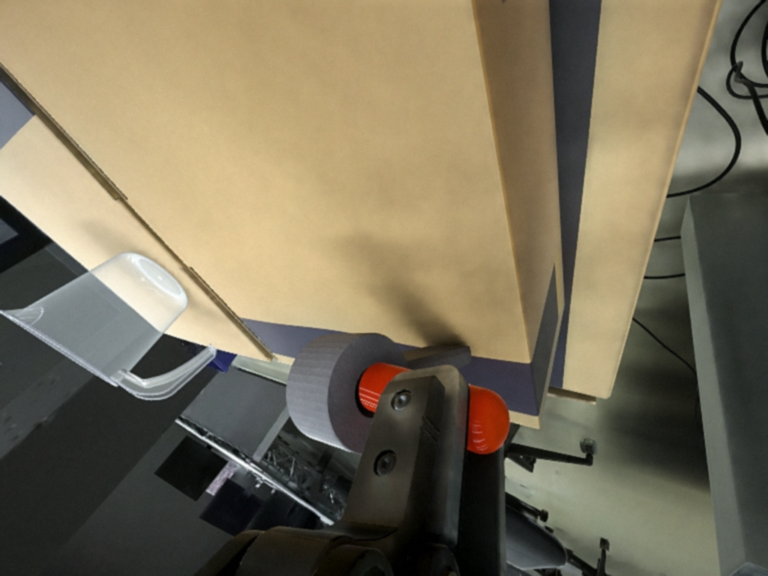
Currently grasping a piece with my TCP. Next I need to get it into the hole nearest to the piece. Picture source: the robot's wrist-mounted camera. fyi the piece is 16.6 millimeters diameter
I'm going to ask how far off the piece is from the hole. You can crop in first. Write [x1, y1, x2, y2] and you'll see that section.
[300, 240, 580, 520]
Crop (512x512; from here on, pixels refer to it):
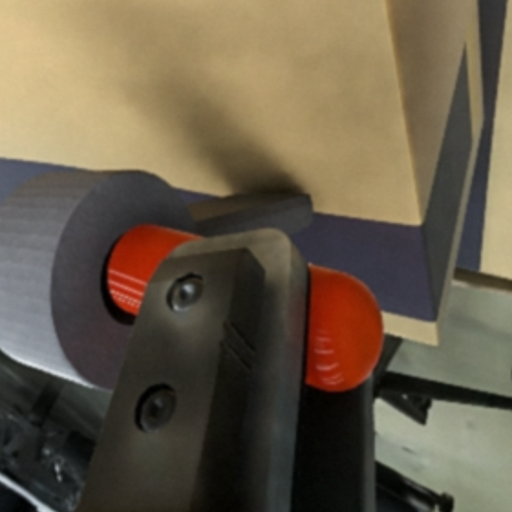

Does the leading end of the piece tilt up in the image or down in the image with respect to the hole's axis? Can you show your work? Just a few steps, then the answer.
Leading end at (140, 267)
30 mm back along its center line: (263, 307)
If it were straight, that would be at (272, 284)
The difference has a component of 23.6 px down in the image
At about 6.65 px/mm, that's 23.6 / 6.65 = 3.5 mm
Its back end leans asin(3.5 / 30) = 7° that way, so its leading end points up in the image
=> Up

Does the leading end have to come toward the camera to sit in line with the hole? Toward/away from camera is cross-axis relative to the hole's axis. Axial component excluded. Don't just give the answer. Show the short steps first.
Leading end at (140, 267), hole at (135, 276)
Gap along the axis ≈ 2.7 mm
Pushed straight in, it lands at (131, 265)
Its miss has a component of 5.5 px toward the camera
Scale that way ≈ 3.62 px/mm
Offset = 5.5 / 3.62 = 1.5 mm
=> No

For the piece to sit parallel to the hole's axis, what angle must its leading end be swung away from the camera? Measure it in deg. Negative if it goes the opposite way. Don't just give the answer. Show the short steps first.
If it were straight, the piece would be seen about 45° from end-on
It's seen about 42° from end-on
Its back end leans 45 - 42 = 3° toward the camera, so its leading end points away from the camera
=> -3

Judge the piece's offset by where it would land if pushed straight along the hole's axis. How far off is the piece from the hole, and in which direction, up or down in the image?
1.9 mm up

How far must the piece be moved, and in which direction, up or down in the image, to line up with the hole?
1.9 mm down
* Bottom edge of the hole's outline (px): (128, 325)
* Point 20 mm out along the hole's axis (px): (215, 288)
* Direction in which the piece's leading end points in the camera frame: [-0.66, 0.01, 0.75]
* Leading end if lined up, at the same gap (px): (144, 278)
